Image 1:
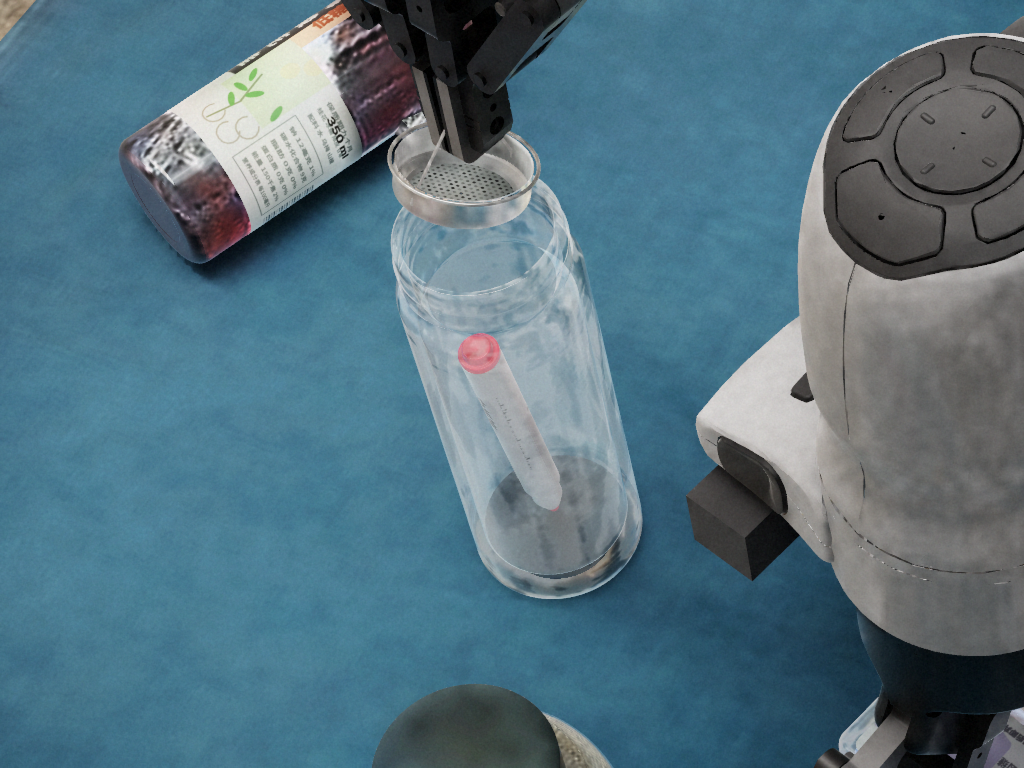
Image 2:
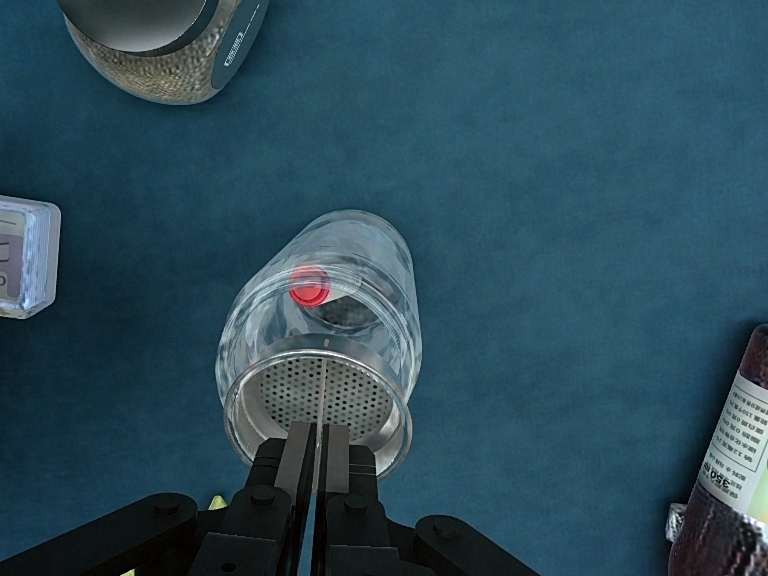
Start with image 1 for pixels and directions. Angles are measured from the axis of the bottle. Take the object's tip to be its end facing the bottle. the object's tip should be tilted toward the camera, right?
no
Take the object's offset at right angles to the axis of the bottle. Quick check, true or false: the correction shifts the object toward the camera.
True
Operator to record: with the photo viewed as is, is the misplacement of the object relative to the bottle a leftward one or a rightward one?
Leftward
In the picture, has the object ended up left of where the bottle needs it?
Yes
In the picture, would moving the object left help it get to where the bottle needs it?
No
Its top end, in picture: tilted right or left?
right
